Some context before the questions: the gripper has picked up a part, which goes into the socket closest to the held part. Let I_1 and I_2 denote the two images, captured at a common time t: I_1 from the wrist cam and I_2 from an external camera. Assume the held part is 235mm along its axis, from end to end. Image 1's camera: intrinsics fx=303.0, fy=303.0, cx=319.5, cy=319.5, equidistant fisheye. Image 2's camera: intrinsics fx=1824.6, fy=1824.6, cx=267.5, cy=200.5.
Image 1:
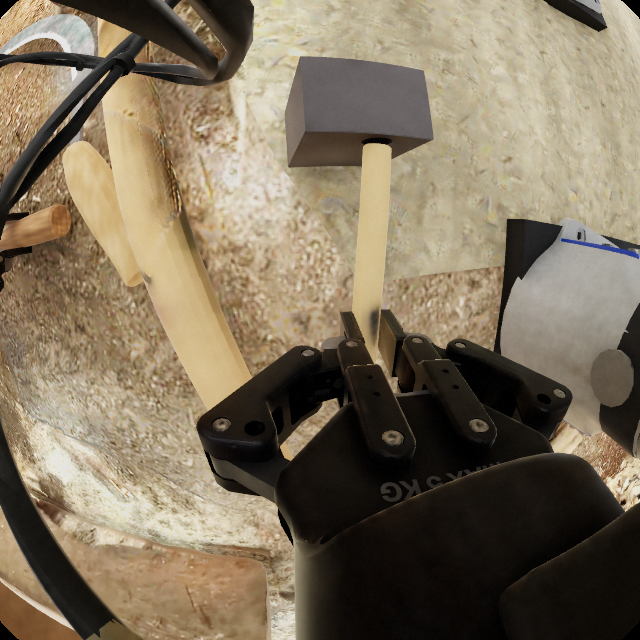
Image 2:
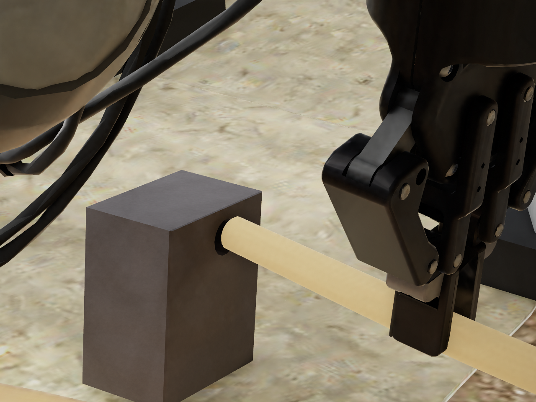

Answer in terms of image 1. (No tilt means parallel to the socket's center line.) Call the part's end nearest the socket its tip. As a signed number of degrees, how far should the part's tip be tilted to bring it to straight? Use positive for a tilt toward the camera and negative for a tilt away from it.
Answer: -4.9°

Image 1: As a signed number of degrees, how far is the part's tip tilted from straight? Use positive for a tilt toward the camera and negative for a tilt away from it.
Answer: +4.9°

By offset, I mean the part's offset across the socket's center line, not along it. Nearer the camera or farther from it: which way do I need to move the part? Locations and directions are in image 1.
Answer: Farther from it.

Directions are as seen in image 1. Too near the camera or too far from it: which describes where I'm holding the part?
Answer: Too near the camera.

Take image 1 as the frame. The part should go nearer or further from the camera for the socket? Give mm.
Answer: Further, 3.7 mm.

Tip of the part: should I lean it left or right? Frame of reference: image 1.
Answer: Left.

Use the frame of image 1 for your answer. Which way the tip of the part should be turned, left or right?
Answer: It should be turned to the left.

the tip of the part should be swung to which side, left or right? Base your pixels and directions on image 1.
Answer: left
